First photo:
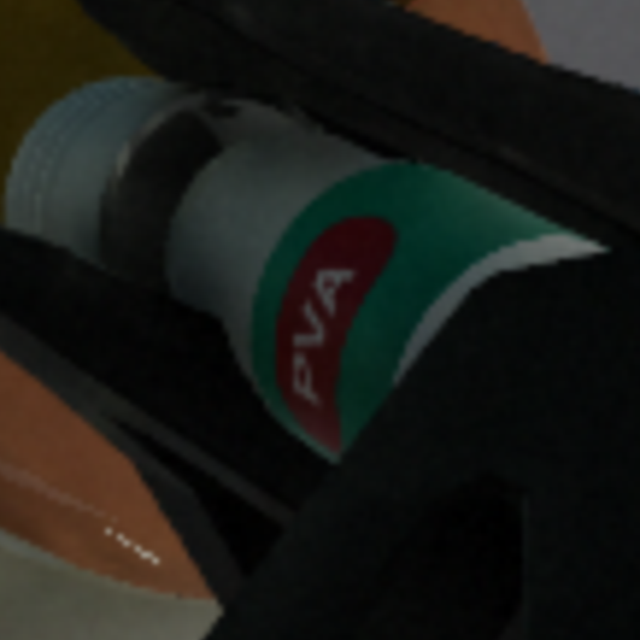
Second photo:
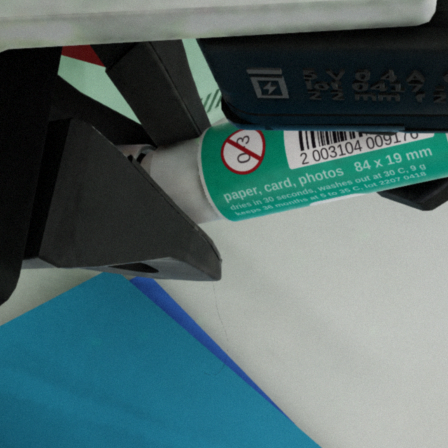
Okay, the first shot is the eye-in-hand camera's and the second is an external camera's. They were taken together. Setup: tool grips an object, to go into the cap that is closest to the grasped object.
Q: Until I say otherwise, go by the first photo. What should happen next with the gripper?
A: Tilt the object's tail end 11° toward the top of the picture and 7° to the near side, pivoting on its leading end. Shift the object 1.6 mm to the near side. Then slide it straight in.
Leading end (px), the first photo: (263, 239)
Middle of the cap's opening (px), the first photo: (228, 227)
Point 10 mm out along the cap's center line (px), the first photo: (288, 238)
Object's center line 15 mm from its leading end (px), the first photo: (374, 304)
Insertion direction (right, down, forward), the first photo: [-0.45, -0.05, 0.89]
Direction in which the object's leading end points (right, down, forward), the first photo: [-0.51, -0.25, 0.82]
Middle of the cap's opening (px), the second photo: (150, 192)
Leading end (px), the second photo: (158, 189)
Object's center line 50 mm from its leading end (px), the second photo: (385, 136)
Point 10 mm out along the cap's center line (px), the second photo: (194, 192)
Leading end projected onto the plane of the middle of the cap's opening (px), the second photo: (147, 189)
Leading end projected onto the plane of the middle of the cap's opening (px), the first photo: (247, 236)
